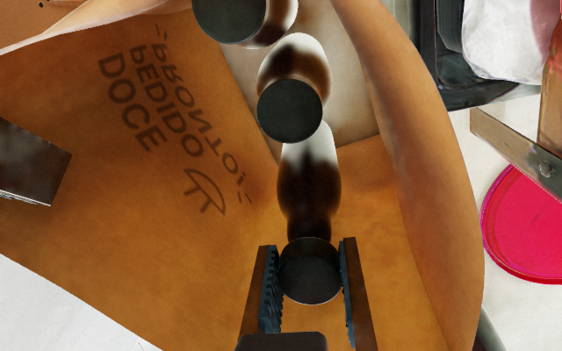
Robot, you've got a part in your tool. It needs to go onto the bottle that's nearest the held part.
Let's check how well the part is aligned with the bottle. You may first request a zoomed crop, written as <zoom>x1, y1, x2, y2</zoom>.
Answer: <zoom>240, 180, 370, 310</zoom>
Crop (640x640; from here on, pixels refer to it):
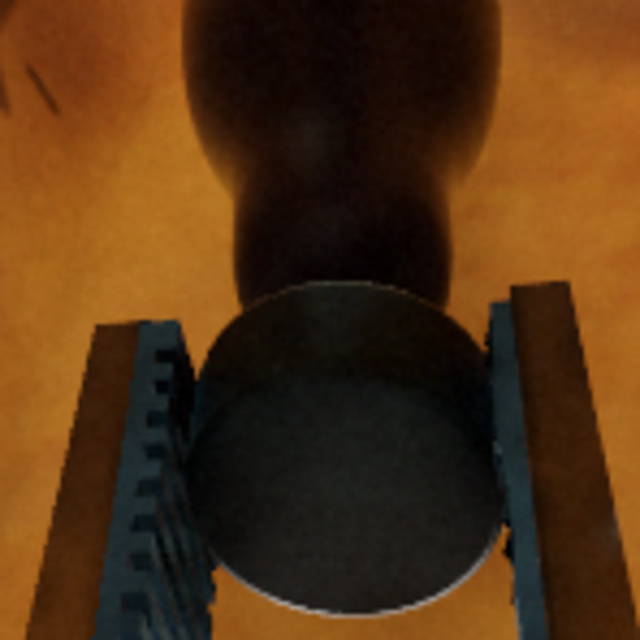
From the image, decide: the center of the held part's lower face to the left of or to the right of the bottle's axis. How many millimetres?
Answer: 0 mm
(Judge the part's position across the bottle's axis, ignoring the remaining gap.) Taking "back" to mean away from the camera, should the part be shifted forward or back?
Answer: back
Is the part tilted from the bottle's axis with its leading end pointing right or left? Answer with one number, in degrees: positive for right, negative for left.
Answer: +2
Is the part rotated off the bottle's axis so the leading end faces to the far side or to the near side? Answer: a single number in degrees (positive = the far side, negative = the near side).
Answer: 0
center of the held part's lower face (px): [346, 400]
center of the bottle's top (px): [343, 308]
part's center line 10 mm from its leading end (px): [344, 468]
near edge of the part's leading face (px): [345, 277]
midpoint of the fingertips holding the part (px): [343, 389]
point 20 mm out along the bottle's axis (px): [344, 426]
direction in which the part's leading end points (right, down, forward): [0.10, -0.44, 0.89]
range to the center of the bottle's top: 19.5 cm
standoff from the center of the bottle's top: 21 mm
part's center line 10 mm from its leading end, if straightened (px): [347, 468]
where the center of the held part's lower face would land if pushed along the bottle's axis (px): [345, 277]
